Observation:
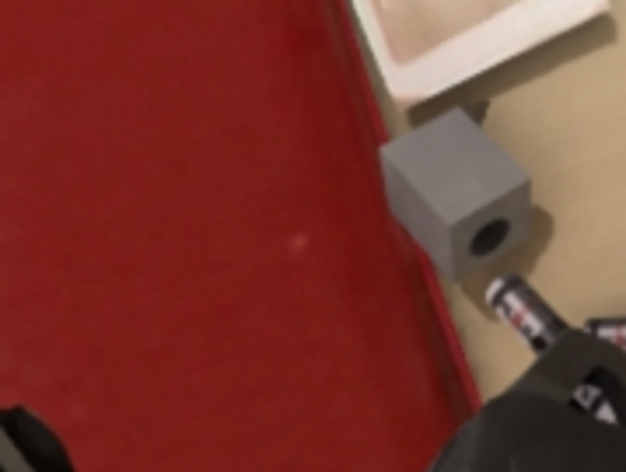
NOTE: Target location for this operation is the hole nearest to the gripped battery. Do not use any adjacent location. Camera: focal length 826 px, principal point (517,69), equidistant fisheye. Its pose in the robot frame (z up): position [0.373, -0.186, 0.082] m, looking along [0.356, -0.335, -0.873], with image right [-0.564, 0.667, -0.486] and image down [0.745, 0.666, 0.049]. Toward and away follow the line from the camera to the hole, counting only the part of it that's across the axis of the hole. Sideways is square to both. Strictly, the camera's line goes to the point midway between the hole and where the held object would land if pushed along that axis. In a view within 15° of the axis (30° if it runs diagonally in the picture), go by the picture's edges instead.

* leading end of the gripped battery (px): (498,283)
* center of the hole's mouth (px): (489,237)
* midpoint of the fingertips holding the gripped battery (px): (579,359)
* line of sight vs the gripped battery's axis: 64°
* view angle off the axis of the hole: 61°
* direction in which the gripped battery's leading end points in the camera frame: [-0.62, -0.53, 0.58]
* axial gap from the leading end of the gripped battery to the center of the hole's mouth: 12.2 mm
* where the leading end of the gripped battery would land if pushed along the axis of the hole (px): (468,250)
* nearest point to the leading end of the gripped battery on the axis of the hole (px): (520,269)

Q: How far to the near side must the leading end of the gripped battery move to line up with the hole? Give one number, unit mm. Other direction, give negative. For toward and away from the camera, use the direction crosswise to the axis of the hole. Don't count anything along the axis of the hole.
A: -2.6

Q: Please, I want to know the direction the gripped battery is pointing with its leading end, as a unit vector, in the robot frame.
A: [0.16, -0.96, -0.23]

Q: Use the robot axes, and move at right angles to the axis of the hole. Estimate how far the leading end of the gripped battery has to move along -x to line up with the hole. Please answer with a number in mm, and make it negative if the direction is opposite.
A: 3.7

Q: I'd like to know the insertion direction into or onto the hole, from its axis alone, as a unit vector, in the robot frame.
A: [0.17, -0.96, -0.23]

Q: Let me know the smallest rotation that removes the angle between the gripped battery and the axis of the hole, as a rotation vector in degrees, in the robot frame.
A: [0, 0, 0]

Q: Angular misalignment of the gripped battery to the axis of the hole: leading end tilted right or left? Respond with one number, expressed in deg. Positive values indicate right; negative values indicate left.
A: 0

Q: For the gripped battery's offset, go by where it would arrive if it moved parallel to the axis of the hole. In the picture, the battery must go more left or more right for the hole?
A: More right

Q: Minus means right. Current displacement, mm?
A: 5.9 mm
